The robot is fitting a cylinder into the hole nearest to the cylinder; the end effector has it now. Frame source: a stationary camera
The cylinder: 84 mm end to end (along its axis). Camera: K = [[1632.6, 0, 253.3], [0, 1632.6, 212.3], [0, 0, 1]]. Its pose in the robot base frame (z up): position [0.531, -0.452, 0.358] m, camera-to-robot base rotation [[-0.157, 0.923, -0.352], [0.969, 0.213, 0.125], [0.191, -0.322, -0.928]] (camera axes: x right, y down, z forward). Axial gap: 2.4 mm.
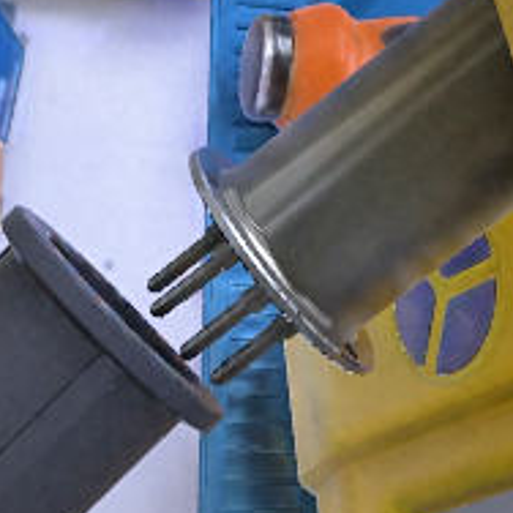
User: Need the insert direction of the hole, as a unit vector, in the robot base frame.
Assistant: [0.77, -0.55, -0.33]
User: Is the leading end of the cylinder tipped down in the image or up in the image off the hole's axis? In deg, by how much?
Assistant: Up, 6 degrees
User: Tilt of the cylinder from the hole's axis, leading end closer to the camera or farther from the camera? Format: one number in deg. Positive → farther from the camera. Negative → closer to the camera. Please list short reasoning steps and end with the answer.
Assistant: If it were straight, the cylinder would be seen about 87° from end-on
It's seen about 75° from end-on
Its back end leans 87 - 75 = 12° closer to the camera, so its leading end points farther from the camera
Answer: 12
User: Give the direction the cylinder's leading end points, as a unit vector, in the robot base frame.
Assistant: [0.62, -0.59, -0.52]
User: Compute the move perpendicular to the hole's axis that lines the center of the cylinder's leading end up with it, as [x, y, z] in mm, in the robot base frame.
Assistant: [-1.9, -5.9, 5.3]
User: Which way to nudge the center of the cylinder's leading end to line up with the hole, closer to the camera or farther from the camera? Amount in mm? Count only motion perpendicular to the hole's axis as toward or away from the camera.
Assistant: Can't tell exactly from this view: somewhere between 11.0 mm closer and 6.0 mm farther. I'd look again from closer, or from another side.
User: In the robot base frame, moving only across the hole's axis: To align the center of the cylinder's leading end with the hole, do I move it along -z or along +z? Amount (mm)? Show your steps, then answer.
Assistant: Move down in the image ≈ -6.5 mm, along [0.55, 0.83, -0.09]
Move farther from the camera ≈ -5.0 mm, along [-0.32, 0.11, -0.94]
z: -6.5 × -0.09 + -5.0 × -0.94 = 5.3 mm
Answer: +z, 5.3 mm
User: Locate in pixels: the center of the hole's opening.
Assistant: (122, 309)
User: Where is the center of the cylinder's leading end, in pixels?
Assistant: (185, 336)
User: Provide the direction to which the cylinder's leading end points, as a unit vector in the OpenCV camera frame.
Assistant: [-0.77, 0.61, 0.19]
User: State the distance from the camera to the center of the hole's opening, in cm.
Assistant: 16.6 cm
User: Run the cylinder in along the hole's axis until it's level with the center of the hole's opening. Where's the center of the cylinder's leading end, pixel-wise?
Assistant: (168, 352)
